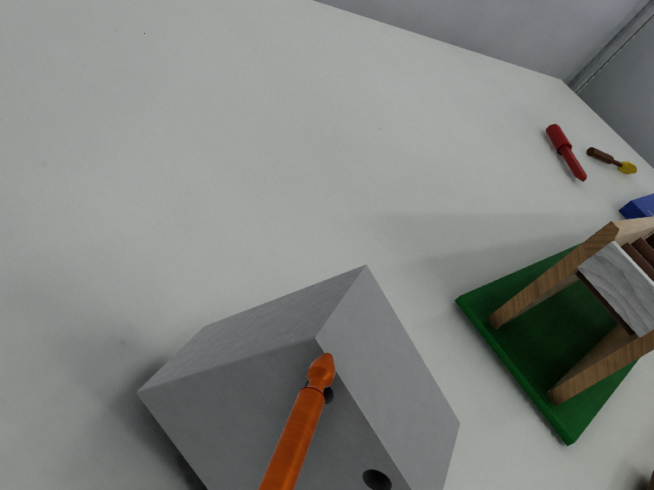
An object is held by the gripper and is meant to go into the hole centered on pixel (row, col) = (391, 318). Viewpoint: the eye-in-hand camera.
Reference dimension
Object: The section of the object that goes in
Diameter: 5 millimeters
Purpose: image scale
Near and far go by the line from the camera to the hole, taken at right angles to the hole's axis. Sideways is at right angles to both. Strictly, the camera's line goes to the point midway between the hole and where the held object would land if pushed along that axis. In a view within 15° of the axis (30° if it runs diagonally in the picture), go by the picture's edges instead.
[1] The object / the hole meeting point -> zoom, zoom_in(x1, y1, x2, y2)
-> zoom_in(220, 210, 500, 490)
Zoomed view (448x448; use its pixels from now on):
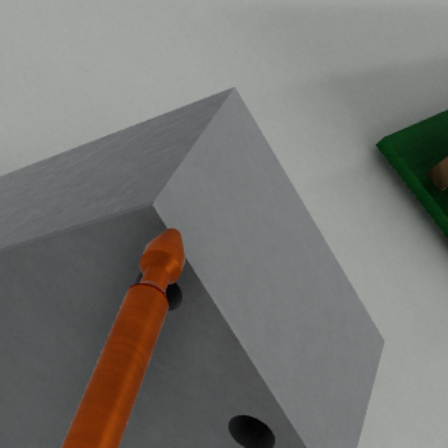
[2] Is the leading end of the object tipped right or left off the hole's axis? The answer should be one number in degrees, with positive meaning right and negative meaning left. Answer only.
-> -8
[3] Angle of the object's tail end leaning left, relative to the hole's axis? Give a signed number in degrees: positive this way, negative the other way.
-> -8
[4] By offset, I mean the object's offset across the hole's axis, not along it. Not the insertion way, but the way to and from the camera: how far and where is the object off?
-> 12 mm too close to the camera
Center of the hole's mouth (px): [158, 290]
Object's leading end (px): [173, 233]
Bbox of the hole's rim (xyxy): [135, 269, 182, 311]
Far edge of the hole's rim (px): [149, 305]
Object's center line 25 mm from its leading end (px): [109, 398]
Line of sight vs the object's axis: 43 deg
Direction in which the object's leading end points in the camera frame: [0.25, -0.47, 0.85]
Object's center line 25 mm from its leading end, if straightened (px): [76, 386]
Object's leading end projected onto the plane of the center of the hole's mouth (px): [178, 225]
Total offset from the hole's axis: 12 mm
